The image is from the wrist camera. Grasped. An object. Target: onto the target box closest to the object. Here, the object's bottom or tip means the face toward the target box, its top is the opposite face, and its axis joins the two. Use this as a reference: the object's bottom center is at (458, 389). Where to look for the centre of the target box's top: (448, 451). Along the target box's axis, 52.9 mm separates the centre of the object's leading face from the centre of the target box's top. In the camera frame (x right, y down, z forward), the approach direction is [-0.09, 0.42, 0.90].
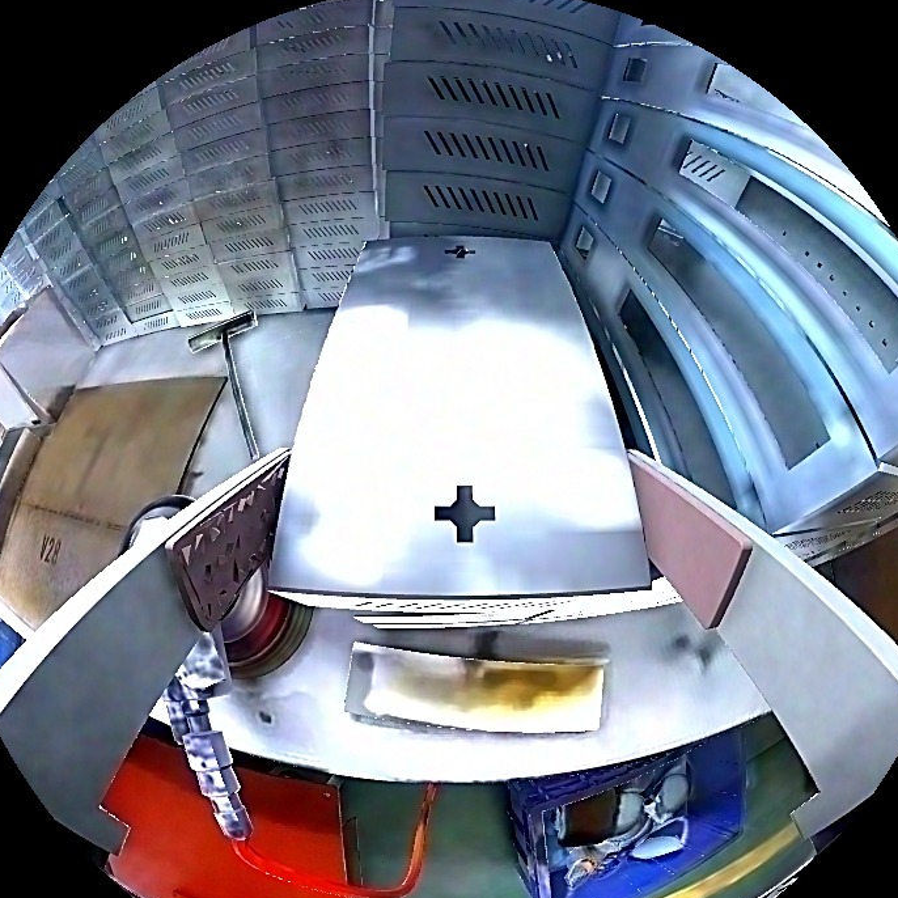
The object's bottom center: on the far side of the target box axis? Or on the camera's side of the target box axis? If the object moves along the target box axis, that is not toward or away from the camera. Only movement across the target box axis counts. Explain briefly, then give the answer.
Bottom at (458, 389), target box at (448, 451)
Gap along the axis ≈ 52.9 mm
Pushed straight on, it lands at (447, 459)
Its miss has a component of 7.7 px towards the camera
Scale that way ≈ 1.65 px/mm
Offset = 7.7 / 1.65 = 4.7 mm
Answer: Camera's side
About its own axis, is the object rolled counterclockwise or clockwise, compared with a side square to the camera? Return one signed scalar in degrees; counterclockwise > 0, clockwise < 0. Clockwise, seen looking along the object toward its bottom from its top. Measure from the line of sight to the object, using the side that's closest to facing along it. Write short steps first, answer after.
Across its bottom, its midline runs from (342, 392) to (573, 393)
Square to the camera, that would run from (342, 391) to (574, 395)
So it's rolled about 1° counterclockwise
Answer: 1
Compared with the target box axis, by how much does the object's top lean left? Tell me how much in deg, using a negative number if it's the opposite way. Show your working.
Bottom at (458, 389)
20 mm back along its center line: (459, 351)
If it were straight, that would be at (464, 351)
The difference has a component of 5.2 px left
At about 2.93 px/mm, that's 5.2 / 2.93 = 1.8 mm
Its top leans asin(1.8 / 20) = 5° that way, so its bottom points right
Answer: 5
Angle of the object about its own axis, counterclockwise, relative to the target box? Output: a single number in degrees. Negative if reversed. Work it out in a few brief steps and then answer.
Across its bottom, its midline runs from (342, 392) to (573, 393)
Matched to the target box, that would run from (341, 398) to (572, 388)
So it's rolled about 4° clockwise
Answer: -4
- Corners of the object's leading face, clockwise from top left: (373, 283), (541, 284), (608, 605), (308, 605)
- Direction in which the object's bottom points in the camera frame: [0.00, 0.41, 0.91]
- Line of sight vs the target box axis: 33 degrees
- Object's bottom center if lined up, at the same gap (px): (459, 380)
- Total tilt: 5 degrees
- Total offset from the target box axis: 4.6 mm
